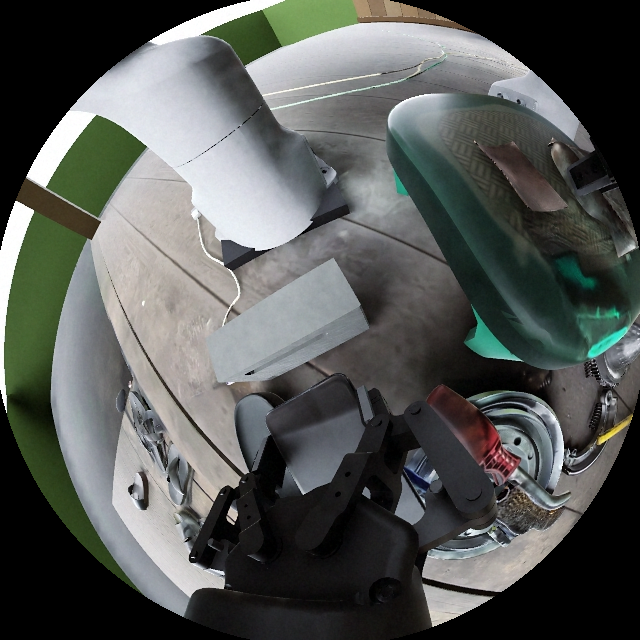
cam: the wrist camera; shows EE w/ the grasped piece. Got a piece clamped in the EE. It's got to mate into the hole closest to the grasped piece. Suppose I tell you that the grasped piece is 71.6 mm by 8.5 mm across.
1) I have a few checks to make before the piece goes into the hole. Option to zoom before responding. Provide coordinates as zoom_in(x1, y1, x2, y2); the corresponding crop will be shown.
zoom_in(180, 230, 440, 490)
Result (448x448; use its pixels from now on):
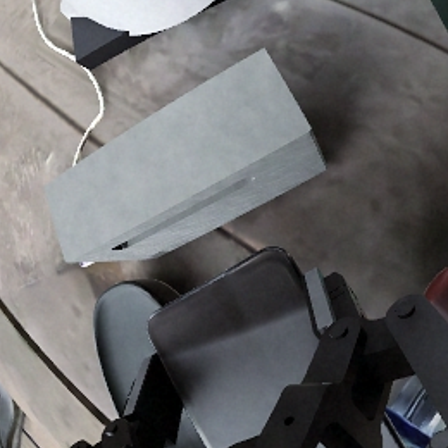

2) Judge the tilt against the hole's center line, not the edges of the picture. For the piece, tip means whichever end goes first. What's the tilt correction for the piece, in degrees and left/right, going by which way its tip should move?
3° right

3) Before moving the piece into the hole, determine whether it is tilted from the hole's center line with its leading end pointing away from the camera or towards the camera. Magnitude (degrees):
7° away

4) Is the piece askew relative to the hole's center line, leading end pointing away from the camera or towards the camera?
away

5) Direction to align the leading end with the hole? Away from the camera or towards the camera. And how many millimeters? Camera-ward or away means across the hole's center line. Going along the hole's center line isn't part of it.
Hard to tell from this view: probably between 0.0 mm and 14.0 mm away. I'd look again from closer, or from another side.
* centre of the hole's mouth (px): (179, 217)
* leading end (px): (207, 282)
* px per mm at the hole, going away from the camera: 0.5
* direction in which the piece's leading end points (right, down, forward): [-0.47, -0.78, 0.41]

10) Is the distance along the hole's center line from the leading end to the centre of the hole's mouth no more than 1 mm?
no
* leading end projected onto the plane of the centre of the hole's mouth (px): (177, 213)
